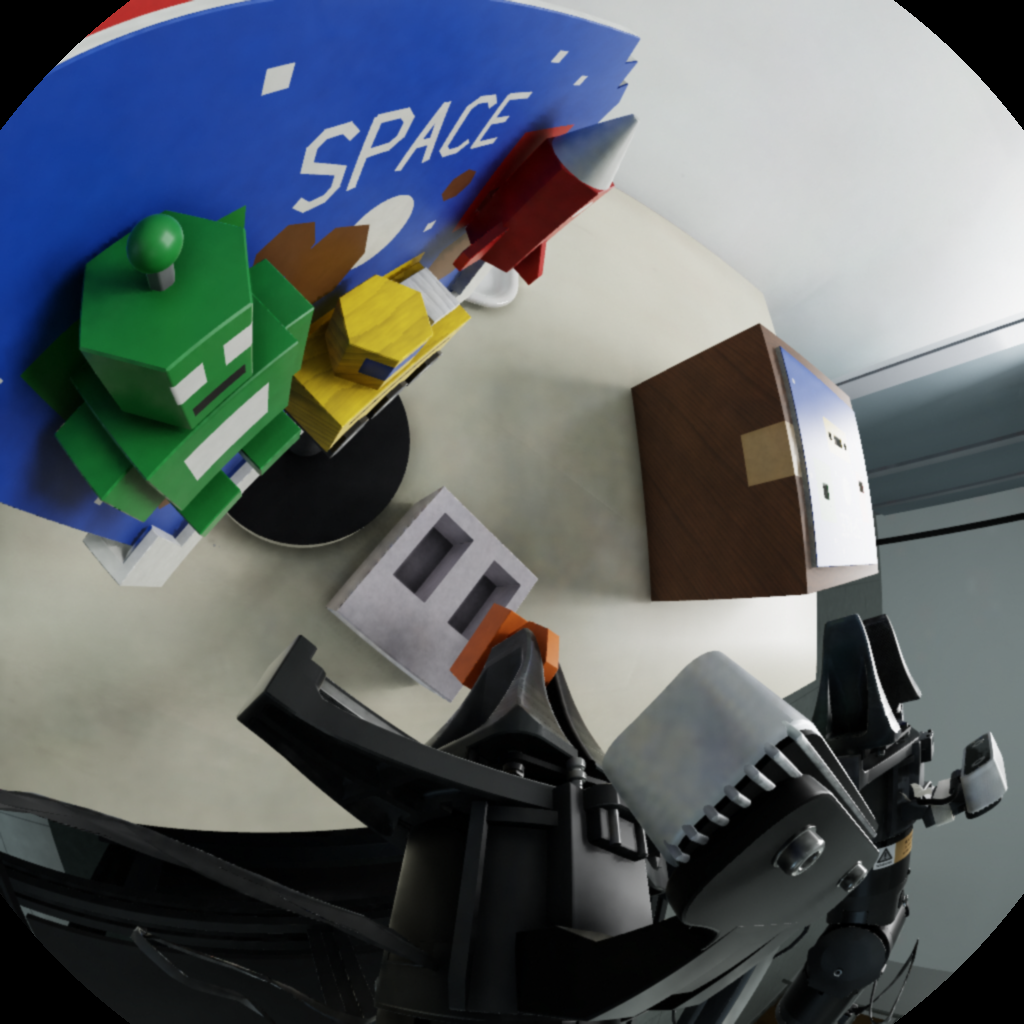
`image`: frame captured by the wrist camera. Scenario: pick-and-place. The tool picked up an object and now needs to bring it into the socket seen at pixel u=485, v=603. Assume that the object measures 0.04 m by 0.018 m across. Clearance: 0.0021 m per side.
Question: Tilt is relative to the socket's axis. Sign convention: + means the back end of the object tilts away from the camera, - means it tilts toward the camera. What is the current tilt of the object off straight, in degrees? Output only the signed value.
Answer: -5
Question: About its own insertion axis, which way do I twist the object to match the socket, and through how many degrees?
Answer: Clockwise, through 7 degrees.
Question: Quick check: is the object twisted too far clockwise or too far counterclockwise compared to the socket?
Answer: counterclockwise
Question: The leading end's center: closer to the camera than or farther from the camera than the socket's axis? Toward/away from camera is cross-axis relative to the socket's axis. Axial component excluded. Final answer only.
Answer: closer
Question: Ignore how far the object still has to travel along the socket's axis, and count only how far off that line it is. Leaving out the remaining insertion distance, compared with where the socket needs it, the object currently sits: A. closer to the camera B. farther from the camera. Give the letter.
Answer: A
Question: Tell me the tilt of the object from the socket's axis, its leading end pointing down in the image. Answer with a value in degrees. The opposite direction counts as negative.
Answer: -9
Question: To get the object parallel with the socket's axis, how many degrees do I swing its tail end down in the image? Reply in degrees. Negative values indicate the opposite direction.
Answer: -9
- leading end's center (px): (485, 645)
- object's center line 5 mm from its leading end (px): (489, 648)
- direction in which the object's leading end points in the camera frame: [-0.40, 0.03, 0.92]
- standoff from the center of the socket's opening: 21 mm
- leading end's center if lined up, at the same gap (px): (504, 604)
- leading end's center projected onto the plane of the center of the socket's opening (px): (468, 641)
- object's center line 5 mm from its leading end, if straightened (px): (490, 646)
